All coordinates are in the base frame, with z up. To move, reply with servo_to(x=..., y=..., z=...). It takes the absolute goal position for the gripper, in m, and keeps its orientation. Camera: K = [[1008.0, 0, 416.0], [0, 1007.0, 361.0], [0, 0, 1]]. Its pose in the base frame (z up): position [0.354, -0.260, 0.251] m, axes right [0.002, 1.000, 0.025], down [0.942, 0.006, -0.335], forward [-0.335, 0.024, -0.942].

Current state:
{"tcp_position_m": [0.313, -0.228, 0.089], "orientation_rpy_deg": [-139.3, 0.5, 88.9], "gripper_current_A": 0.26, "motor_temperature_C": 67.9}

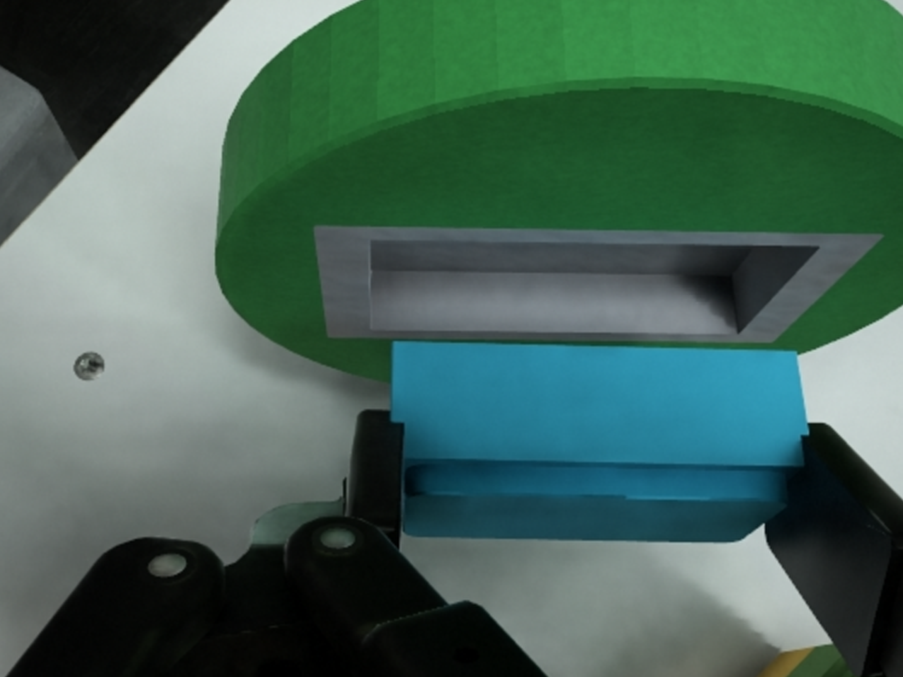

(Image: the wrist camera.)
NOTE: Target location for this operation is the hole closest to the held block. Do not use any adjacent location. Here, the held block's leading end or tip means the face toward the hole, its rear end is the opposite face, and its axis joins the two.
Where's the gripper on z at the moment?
0.089 m
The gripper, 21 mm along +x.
servo_to(x=0.334, y=-0.228, z=0.089)
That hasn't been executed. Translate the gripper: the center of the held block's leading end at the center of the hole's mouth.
servo_to(x=0.299, y=-0.229, z=0.096)
